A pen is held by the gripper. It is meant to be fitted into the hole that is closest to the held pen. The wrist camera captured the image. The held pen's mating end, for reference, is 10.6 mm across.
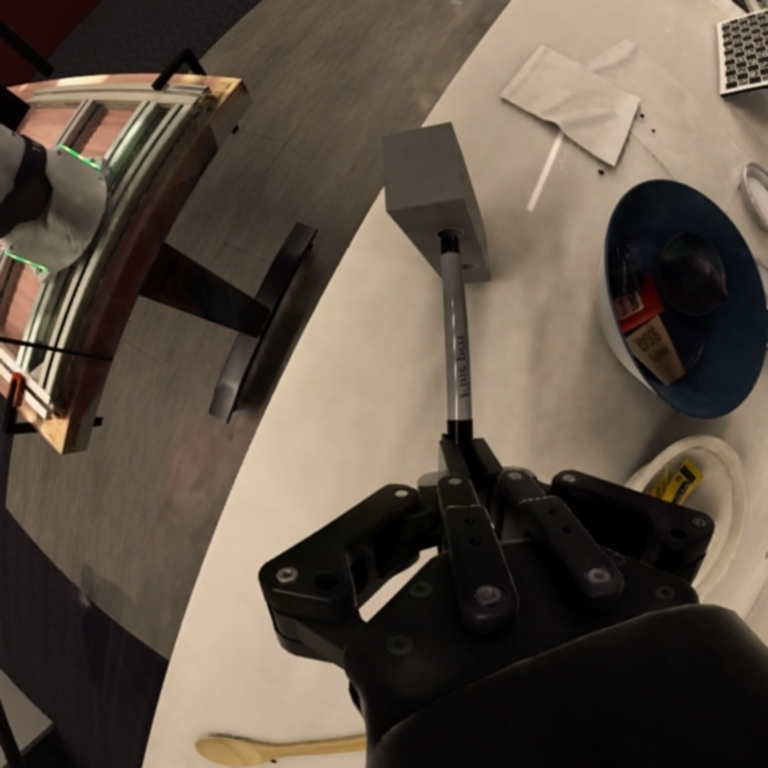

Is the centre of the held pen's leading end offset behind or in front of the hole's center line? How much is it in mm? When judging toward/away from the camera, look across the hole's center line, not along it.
in front, 2.3 mm
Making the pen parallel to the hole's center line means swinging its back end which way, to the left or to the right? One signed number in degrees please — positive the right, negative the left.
1
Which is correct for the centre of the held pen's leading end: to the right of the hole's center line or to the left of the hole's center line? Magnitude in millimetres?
left, 0.3 mm
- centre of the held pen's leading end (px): [449, 238]
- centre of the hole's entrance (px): [449, 233]
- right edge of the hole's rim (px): [462, 232]
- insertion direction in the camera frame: [-0.05, -1.00, 0.02]
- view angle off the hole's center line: 66°
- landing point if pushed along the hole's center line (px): [448, 232]
